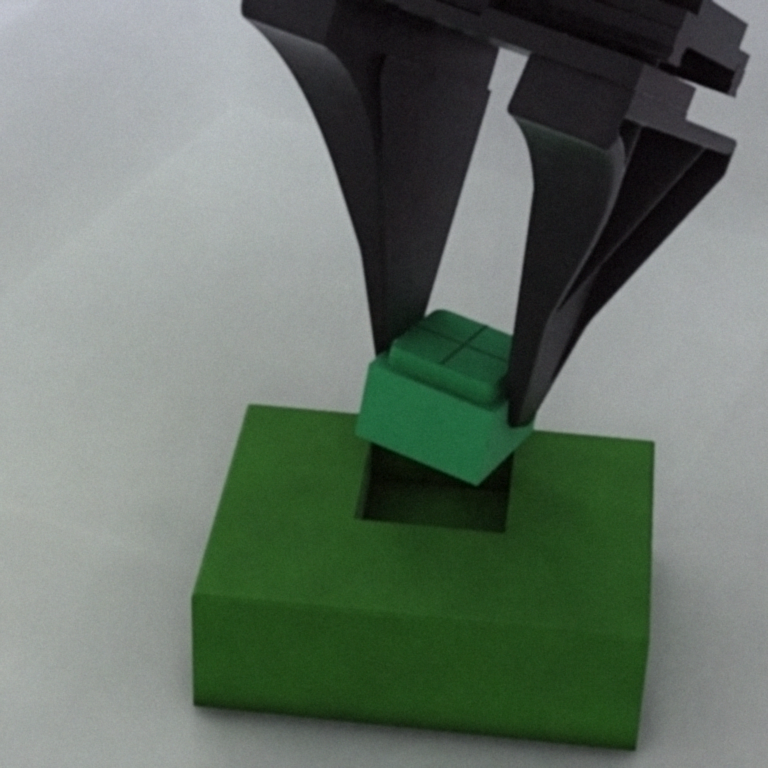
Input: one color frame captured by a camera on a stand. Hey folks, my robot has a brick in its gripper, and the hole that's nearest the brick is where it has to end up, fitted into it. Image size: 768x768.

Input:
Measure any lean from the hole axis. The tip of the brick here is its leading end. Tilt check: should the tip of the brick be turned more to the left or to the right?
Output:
right
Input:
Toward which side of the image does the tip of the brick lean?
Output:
Left
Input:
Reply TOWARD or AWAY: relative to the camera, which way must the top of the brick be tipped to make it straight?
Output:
TOWARD
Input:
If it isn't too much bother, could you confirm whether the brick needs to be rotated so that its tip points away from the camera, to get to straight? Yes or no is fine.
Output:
Yes
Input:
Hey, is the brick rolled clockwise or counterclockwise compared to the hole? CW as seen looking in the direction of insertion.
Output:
Clockwise
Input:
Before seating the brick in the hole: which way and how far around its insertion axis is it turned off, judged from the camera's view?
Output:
clockwise 21°
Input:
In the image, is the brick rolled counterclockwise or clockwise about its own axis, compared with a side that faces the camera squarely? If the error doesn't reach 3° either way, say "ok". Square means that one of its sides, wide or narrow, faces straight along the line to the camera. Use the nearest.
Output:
Clockwise
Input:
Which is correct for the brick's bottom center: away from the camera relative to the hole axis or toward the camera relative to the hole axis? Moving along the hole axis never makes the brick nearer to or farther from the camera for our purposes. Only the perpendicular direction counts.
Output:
Away
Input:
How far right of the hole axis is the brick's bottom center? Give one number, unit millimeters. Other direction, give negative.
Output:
1.4
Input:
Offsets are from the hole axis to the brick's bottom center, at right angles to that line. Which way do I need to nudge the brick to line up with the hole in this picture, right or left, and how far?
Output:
Left, 1.4 mm
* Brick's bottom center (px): (445, 433)
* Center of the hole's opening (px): (436, 481)
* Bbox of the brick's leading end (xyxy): [354, 383, 533, 486]
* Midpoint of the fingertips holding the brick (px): (455, 399)
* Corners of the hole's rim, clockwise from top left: (371, 432), (515, 445), (504, 533), (353, 518)
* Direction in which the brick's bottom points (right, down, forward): [-0.17, 0.86, 0.49]
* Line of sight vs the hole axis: 54°
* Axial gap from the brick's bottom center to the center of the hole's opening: 11.7 mm
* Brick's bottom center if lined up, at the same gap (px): (438, 440)
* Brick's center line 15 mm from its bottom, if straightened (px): (448, 380)
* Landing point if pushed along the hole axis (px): (442, 473)
